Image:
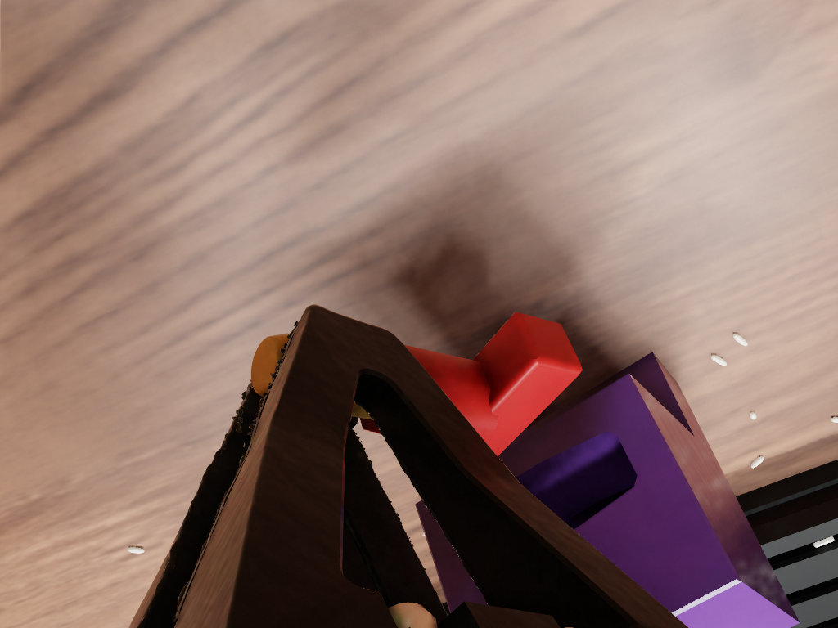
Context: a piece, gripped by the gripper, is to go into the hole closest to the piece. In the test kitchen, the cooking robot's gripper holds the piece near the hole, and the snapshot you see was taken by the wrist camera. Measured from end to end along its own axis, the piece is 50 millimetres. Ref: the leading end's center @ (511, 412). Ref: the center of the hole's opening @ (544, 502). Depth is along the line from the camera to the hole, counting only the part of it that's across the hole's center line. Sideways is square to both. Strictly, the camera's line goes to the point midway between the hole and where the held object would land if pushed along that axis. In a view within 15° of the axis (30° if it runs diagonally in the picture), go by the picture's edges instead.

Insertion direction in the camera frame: [0.54, 0.41, 0.73]
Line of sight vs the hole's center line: 31 deg
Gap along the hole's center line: 30 mm
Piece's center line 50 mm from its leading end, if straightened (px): (347, 293)
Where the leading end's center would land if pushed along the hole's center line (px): (579, 461)
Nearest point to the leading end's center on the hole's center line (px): (471, 459)

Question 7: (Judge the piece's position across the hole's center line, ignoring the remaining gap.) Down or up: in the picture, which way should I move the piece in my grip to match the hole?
down

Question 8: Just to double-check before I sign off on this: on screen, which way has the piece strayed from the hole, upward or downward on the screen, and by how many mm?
Upward, 11 mm

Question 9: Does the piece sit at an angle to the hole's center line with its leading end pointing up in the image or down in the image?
Up

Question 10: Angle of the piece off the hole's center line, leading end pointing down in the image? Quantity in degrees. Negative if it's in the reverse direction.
-18

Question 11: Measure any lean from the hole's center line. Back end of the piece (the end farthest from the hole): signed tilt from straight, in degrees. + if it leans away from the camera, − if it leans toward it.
12°

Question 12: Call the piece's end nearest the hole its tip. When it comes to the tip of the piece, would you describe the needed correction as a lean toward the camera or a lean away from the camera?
Away

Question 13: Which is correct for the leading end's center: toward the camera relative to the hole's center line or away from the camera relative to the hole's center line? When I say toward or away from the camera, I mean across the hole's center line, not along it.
Toward

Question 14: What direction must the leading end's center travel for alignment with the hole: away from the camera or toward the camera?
Away
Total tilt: 22 deg
